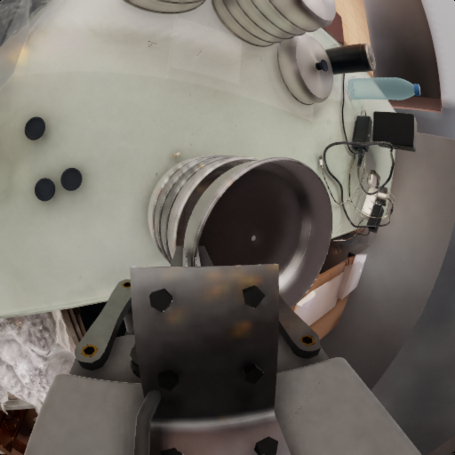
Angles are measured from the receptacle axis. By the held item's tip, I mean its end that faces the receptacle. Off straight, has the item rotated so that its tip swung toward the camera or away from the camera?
Away from the camera

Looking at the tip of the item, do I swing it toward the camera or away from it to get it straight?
Toward

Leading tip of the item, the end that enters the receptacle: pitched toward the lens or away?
Away
